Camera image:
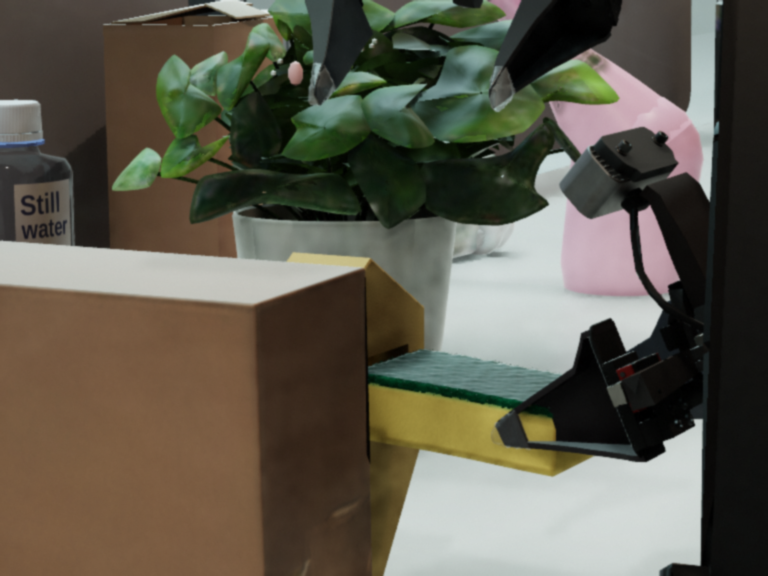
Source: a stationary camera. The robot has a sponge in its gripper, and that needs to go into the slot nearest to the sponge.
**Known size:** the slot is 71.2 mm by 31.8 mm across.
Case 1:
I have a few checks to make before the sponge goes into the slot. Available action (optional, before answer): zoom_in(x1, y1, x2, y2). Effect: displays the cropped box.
zoom_in(280, 180, 640, 540)
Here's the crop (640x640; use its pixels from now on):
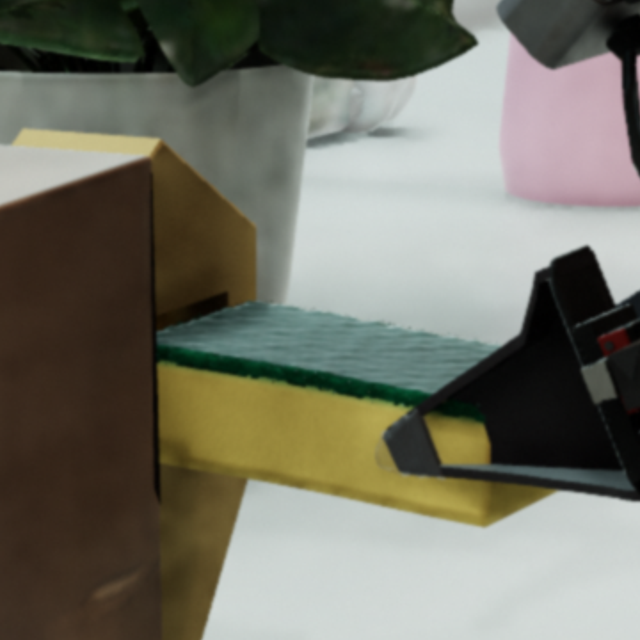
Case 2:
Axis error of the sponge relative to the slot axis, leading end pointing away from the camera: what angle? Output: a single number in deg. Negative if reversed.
-0.9
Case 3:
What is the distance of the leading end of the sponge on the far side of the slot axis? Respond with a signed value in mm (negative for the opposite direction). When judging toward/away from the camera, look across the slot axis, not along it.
3.8
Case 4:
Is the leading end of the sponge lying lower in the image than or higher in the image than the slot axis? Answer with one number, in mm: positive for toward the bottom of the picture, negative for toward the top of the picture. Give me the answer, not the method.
-0.9
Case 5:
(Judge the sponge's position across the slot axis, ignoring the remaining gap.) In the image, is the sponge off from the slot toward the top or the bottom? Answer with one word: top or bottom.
top
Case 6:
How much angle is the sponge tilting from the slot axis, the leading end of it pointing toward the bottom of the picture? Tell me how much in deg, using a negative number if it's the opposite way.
-4.2
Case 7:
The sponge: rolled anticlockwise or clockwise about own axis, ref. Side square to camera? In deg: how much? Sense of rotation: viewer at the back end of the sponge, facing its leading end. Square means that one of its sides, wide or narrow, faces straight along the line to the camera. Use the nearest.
14.6 degrees anticlockwise
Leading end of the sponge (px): (184, 372)
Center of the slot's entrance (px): (164, 373)
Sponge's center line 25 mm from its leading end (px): (270, 388)
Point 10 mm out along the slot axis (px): (198, 377)
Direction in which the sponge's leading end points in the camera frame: [-0.88, -0.14, 0.45]
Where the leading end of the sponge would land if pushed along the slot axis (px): (171, 371)
